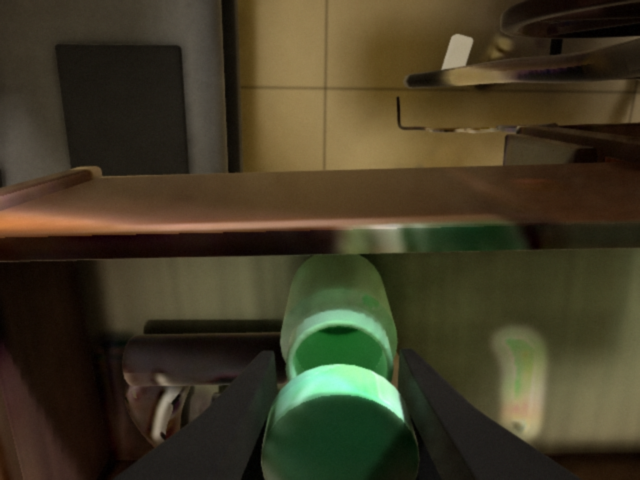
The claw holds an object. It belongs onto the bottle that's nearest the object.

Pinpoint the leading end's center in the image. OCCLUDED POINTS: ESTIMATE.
(338, 426)
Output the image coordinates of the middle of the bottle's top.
(339, 370)
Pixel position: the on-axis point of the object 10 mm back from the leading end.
(339, 460)
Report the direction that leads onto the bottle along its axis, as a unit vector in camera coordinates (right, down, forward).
[0.02, -0.28, 0.96]
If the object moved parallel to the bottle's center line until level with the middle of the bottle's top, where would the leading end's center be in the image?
(337, 390)
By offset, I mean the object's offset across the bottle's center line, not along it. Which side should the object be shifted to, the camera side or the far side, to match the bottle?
The camera side, 5.1 mm.
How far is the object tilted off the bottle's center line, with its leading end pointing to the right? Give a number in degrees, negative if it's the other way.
-1
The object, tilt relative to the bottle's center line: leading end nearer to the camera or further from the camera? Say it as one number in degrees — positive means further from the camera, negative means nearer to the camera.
1
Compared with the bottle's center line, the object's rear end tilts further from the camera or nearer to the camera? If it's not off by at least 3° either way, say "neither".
neither
